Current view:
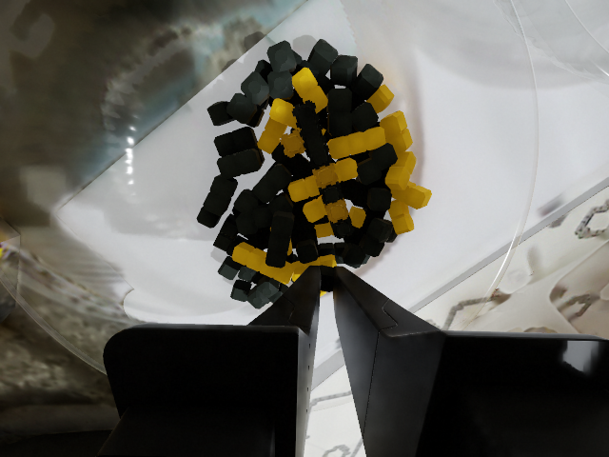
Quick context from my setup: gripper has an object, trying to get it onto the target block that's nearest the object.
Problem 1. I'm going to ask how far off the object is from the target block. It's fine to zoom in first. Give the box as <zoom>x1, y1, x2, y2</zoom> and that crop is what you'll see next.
<zoom>280, 220, 380, 320</zoom>
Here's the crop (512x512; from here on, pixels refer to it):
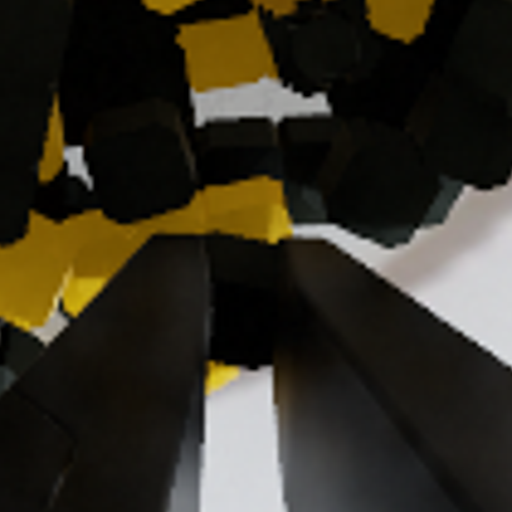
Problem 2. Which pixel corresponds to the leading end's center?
(232, 275)
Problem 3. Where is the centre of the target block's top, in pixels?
(176, 266)
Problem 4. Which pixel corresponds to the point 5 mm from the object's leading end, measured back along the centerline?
(235, 314)
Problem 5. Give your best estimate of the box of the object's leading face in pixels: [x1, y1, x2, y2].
[171, 226, 294, 323]
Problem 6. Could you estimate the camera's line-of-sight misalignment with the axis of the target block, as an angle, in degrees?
30°
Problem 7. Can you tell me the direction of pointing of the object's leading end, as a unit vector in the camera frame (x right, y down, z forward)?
[0.01, -0.48, 0.88]
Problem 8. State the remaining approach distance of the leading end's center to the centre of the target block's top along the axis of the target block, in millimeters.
3.3 mm
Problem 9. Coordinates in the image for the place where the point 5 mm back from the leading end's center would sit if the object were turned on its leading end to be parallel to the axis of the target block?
(236, 307)
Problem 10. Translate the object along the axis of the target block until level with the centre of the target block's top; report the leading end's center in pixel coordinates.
(229, 256)
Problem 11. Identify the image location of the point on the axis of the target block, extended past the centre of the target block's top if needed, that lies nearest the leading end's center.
(177, 286)
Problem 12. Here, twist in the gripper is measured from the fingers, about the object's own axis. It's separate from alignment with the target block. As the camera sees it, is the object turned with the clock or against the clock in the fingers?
with
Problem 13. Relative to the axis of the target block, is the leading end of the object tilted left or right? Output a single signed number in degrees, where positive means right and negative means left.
1
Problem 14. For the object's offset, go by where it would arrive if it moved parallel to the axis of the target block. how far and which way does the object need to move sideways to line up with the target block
4.7 mm left
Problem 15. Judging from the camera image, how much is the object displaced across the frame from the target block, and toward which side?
4.7 mm toward the right
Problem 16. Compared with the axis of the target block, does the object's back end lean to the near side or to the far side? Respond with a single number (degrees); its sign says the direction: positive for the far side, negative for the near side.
8
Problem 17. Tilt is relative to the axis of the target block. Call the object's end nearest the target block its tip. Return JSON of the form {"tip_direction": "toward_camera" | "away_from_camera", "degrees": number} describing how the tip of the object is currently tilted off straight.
{"tip_direction": "toward_camera", "degrees": 8}
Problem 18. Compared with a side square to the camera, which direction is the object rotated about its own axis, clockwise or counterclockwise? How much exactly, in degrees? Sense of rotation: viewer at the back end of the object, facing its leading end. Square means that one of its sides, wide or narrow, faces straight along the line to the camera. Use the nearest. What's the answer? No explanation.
clockwise, 21°
